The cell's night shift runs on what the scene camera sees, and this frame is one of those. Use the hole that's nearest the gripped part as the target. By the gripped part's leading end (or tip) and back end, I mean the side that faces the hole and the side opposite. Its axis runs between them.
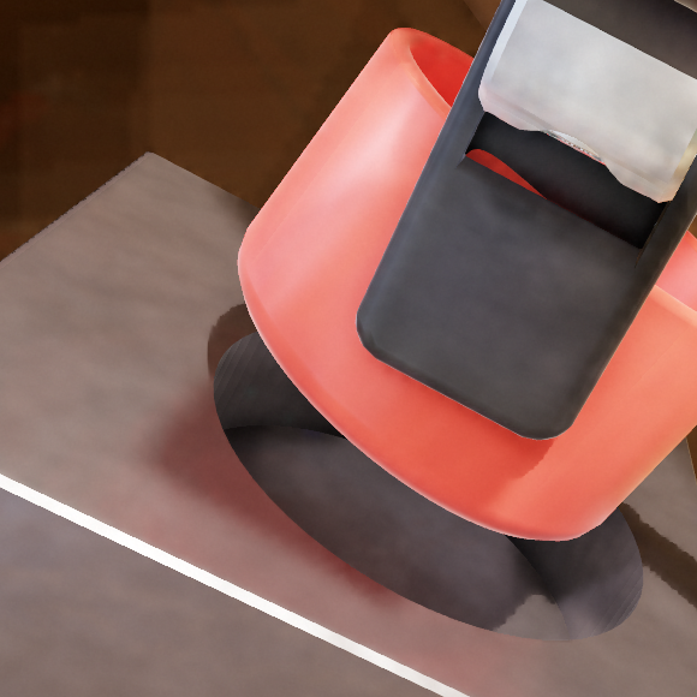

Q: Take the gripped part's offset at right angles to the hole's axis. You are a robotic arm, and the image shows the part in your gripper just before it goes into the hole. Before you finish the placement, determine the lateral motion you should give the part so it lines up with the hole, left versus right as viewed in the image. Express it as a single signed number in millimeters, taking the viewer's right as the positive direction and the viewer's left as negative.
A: +6.9 mm
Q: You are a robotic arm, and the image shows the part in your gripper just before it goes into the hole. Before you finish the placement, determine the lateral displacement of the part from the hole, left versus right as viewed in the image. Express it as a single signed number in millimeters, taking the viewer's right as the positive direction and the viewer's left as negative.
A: -6.9 mm
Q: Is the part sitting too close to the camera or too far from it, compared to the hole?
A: Too close
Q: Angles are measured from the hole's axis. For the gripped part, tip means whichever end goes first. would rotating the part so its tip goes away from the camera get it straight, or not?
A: yes
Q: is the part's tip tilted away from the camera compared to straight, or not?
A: no
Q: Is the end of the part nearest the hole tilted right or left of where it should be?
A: left
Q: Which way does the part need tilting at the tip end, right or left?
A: Right
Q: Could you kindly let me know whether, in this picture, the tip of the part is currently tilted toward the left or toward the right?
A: The tip is tilted toward the left.
